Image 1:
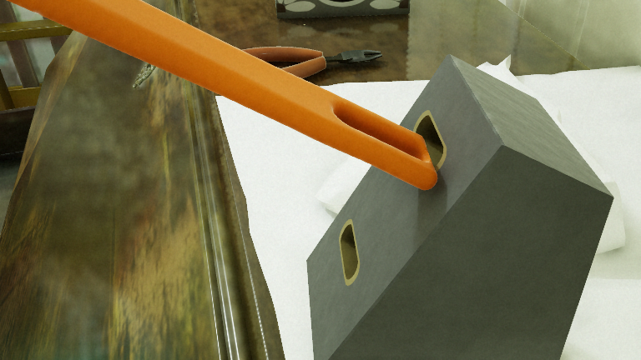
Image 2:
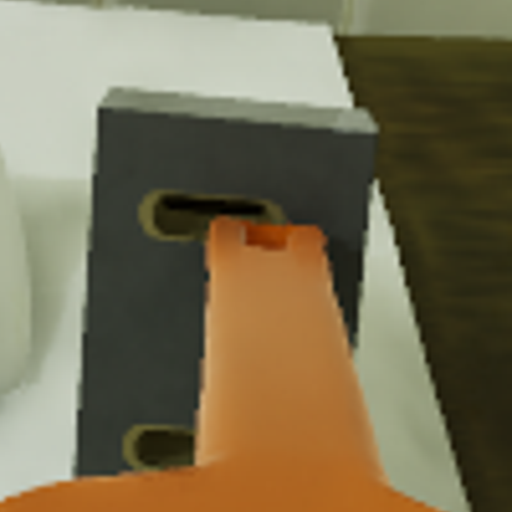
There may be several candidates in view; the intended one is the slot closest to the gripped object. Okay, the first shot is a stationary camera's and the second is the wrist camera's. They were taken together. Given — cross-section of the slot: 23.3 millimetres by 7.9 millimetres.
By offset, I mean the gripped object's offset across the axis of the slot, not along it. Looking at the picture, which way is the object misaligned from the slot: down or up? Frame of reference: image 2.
Down
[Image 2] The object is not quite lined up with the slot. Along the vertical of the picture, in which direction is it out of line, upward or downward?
Downward
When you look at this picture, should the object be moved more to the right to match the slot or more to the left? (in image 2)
left
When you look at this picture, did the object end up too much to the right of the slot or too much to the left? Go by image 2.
right
